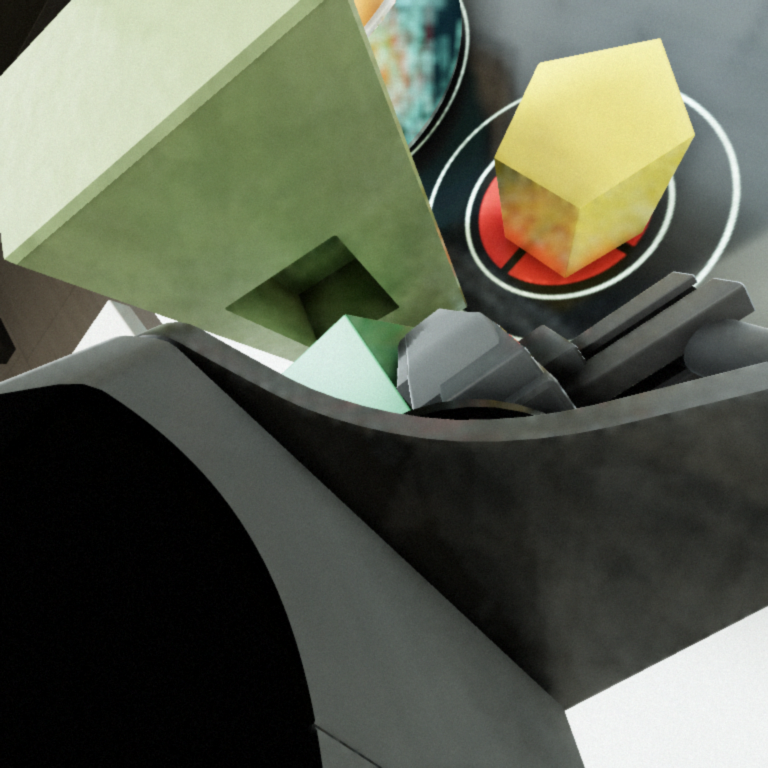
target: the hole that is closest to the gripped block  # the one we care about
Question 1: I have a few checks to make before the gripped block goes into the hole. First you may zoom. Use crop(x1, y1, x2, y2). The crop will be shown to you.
crop(60, 60, 470, 470)
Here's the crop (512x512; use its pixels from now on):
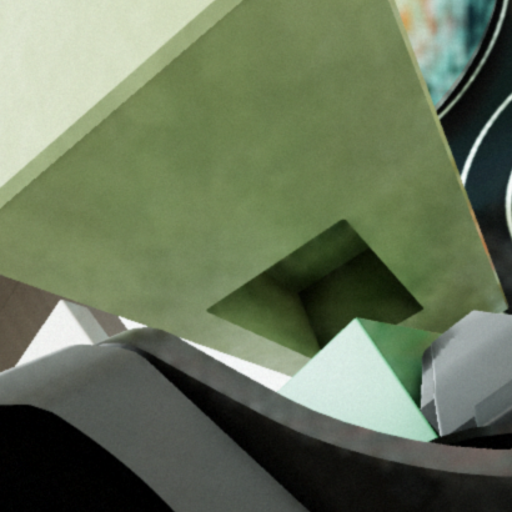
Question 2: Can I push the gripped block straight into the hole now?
Not yet. Swing the gripped block's back end 10 degrees left and 5 degrees closer to the camera, pivoting on its leading end. Twist it 10 degrees clockwise, as seen from its back end. Then guide it straight in.
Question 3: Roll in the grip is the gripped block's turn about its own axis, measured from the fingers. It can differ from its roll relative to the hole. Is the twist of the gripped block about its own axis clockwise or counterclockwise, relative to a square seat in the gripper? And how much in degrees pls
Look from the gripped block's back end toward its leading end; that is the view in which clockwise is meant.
7 degrees counterclockwise
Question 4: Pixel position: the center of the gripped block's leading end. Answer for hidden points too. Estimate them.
[361, 369]
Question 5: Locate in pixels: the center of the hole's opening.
[333, 309]
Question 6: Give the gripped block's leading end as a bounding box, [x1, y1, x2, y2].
[247, 315, 446, 417]
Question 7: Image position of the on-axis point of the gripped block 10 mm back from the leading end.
[389, 412]
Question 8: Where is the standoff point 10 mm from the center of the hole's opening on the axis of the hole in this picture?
[351, 352]
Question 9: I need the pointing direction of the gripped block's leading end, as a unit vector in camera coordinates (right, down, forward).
[-0.55, -0.81, 0.18]
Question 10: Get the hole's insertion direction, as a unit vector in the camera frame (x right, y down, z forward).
[-0.39, -0.88, 0.28]
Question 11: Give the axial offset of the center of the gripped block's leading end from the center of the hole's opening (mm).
13.9
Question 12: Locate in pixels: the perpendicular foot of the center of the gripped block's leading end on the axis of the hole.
[358, 369]
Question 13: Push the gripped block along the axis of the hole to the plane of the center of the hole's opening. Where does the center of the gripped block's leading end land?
[335, 309]
